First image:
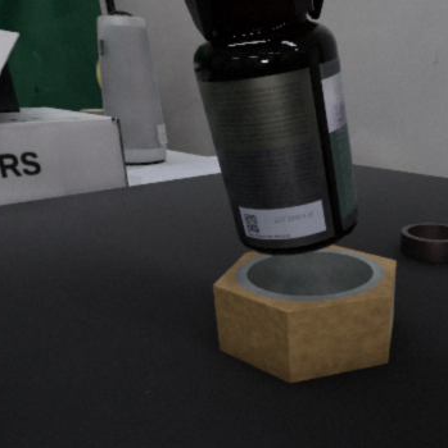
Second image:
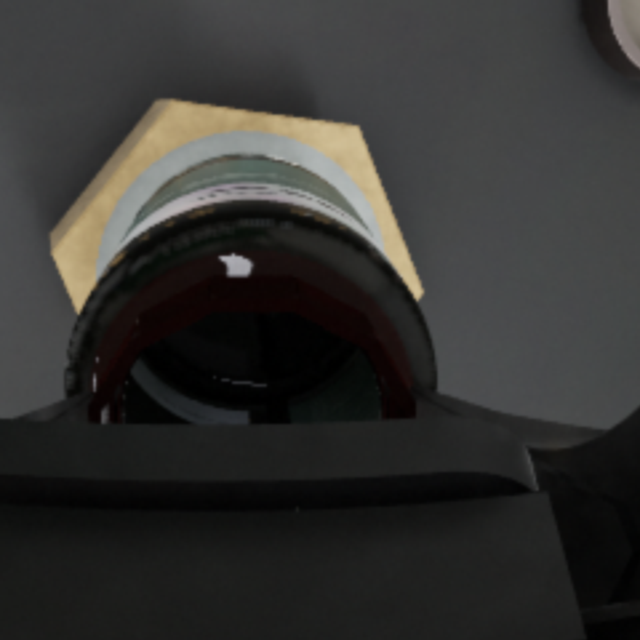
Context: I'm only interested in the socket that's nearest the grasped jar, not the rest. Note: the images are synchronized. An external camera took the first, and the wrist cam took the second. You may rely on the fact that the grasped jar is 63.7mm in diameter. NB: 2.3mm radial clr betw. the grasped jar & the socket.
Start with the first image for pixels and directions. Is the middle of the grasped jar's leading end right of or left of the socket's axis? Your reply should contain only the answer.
left

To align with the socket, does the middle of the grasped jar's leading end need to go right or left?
right

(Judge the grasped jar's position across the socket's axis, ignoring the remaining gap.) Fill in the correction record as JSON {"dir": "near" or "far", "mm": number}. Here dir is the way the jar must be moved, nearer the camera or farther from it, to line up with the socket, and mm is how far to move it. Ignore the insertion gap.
{"dir": "near", "mm": 2}

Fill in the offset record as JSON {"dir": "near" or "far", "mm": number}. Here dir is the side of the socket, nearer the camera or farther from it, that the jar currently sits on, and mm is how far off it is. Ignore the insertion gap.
{"dir": "far", "mm": 2}

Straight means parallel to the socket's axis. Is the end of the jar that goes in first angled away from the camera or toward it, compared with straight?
away
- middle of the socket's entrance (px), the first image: [310, 271]
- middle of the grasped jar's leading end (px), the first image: [300, 231]
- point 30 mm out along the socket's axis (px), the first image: [309, 217]
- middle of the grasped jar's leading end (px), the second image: [247, 278]
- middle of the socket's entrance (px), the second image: [244, 277]
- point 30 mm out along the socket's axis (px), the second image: [269, 297]
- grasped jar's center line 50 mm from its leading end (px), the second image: [249, 333]
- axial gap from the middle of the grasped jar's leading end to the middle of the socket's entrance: 22 mm
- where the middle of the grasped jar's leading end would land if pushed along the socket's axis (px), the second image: [231, 264]
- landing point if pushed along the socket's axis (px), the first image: [301, 270]
